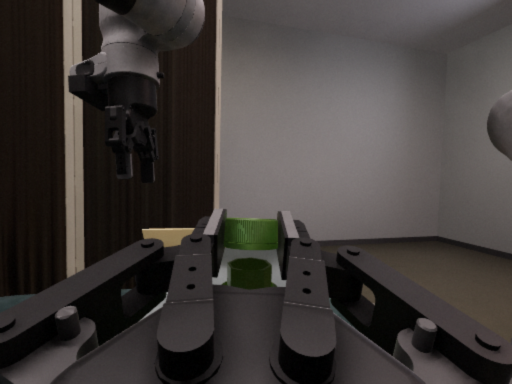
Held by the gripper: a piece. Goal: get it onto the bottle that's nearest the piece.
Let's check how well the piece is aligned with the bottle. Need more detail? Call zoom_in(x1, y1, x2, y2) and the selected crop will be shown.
zoom_in(200, 190, 300, 290)
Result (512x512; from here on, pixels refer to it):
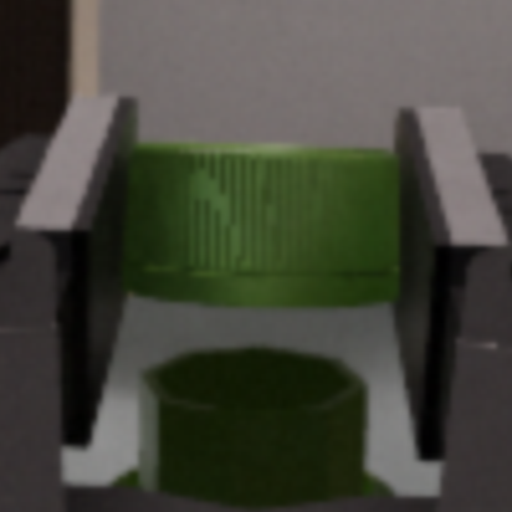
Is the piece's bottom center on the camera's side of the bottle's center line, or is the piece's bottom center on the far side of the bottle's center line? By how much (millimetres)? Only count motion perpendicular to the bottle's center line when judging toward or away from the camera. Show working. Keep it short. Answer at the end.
Bottom at (260, 291), bottle at (253, 378)
Gap along the axis ≈ 9.6 mm
Pushed straight on, it lands at (258, 378)
Its miss has a component of 0.5 px towards the camera
Scale that way ≈ 2.89 px/mm
Offset = 0.5 / 2.89 = 0.2 mm
Final answer: Camera's side, 0.2 mm
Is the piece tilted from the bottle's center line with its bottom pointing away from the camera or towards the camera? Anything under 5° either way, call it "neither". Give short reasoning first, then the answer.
If it were straight, the piece would be seen about 76° from end-on
It's seen about 84° from end-on
Its tail end leans 84 - 76 = 8° away from the camera, so its bottom points towards the camera
Final answer: Towards
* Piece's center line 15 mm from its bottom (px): (264, 153)
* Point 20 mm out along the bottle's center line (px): (257, 196)
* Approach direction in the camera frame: [-0.02, 1.00, 0.05]
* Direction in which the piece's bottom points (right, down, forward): [-0.03, 1.00, -0.09]
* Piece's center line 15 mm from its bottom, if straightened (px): (263, 154)
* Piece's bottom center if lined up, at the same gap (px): (255, 291)
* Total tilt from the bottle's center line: 8°
